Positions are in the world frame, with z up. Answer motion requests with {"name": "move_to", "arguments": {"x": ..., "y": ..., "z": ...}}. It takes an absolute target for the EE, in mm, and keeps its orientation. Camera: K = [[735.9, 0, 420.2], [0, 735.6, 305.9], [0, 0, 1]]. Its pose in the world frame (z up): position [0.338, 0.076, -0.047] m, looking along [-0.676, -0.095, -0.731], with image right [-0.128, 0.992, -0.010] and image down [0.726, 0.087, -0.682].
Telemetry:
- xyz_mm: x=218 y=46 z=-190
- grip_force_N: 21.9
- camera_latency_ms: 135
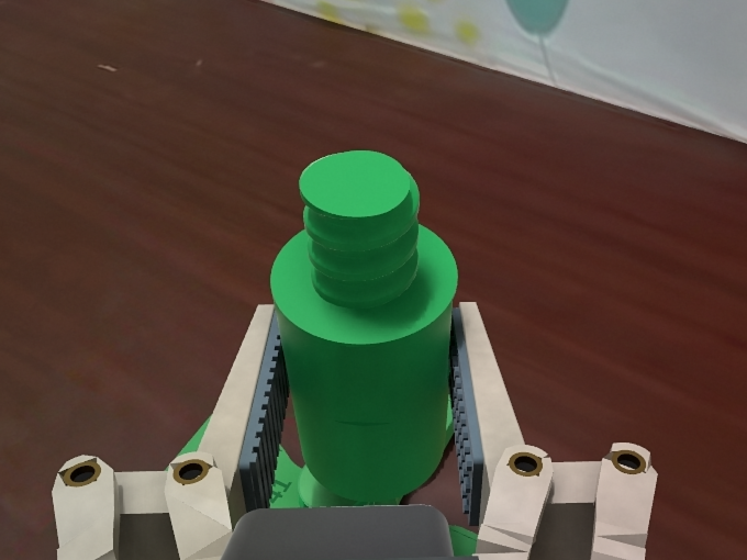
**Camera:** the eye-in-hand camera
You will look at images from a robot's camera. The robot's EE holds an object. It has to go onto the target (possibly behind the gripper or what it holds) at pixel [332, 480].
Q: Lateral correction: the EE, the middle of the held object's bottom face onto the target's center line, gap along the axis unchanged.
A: {"name": "move_to", "arguments": {"x": 223, "y": 33, "z": -190}}

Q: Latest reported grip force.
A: 21.9 N

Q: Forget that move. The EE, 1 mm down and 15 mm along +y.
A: {"name": "move_to", "arguments": {"x": 218, "y": 61, "z": -191}}
